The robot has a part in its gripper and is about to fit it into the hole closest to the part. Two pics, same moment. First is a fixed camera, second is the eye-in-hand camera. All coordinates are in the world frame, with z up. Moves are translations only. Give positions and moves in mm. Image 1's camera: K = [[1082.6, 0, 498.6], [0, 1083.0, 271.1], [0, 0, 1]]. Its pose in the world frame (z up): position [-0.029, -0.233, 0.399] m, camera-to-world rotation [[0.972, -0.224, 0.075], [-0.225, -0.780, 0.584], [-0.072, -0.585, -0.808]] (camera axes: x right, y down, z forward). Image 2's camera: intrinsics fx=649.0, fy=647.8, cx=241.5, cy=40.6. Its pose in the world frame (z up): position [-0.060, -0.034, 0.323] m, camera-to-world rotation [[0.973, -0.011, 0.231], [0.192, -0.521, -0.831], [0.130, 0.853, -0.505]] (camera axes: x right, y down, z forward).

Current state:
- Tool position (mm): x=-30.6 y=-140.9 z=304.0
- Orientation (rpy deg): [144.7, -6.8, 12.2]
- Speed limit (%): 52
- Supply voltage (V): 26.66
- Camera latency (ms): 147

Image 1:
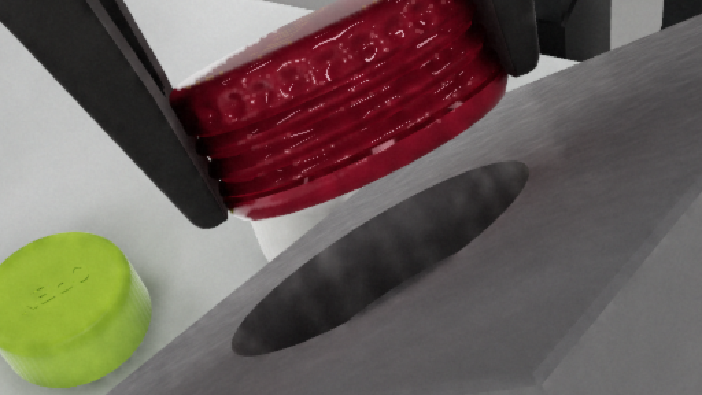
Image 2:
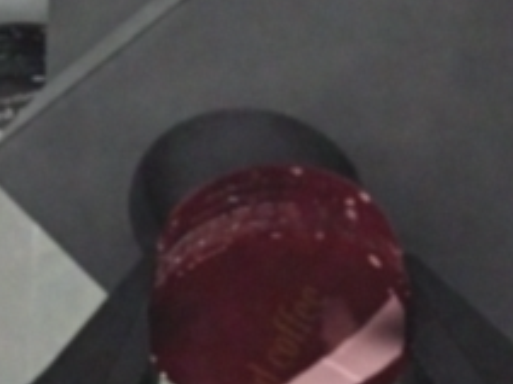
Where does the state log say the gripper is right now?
x=-30.6 y=-140.9 z=304.0
